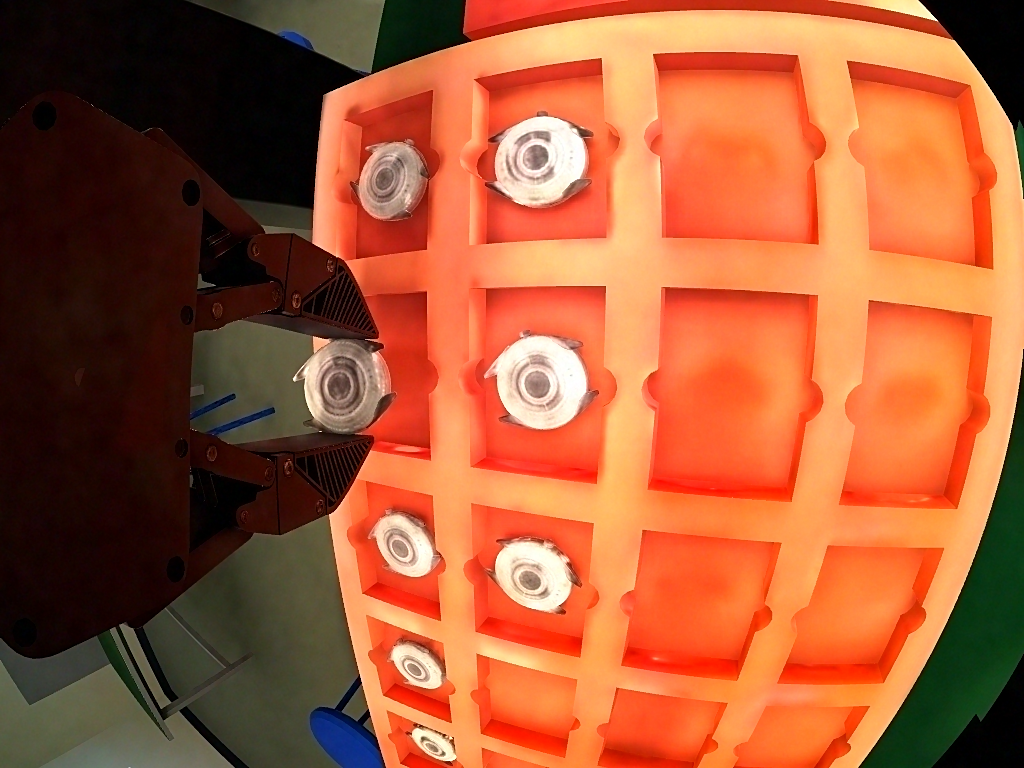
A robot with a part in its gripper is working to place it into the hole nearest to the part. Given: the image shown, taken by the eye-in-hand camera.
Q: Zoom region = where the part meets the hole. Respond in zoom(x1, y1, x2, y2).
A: zoom(230, 200, 560, 530)
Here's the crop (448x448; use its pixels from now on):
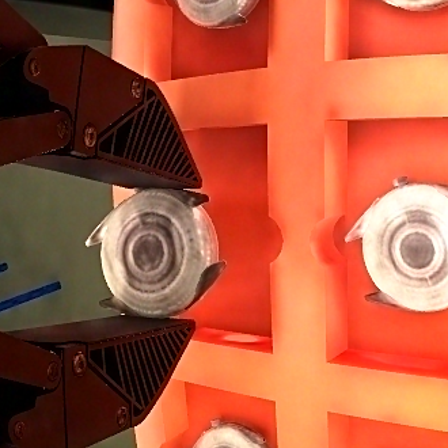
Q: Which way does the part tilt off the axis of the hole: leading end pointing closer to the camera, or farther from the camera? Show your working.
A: Leading end at (163, 253)
10 mm back along its center line: (148, 252)
If it were straight, that would be at (142, 258)
The difference has a component of 6.1 px closer to the camera
At about 2.12 px/mm, that's 6.1 / 2.12 = 2.9 mm
Its back end leans asin(2.9 / 10) = 17° that way, so its leading end points farther from the camera
Answer: farther
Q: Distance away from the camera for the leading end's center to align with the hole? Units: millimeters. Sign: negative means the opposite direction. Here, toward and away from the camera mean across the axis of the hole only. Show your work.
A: Leading end at (163, 253), hole at (203, 238)
Gap along the axis ≈ 27.9 mm
Pushed straight in, it lands at (216, 240)
Its miss has a component of 11.8 px closer to the camera
Scale that way ≈ 2.04 px/mm
Offset = 11.8 / 2.04 = 5.8 mm
Answer: 5.8
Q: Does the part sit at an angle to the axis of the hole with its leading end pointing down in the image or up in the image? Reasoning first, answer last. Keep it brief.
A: Leading end at (163, 253)
10 mm back along its center line: (148, 252)
If it were straight, that would be at (142, 258)
The difference has a component of 4.4 px up in the image
At about 3.18 px/mm, that's 4.4 / 3.18 = 1.4 mm
Its back end leans asin(1.4 / 10) = 8° that way, so its leading end points down in the image
Answer: down
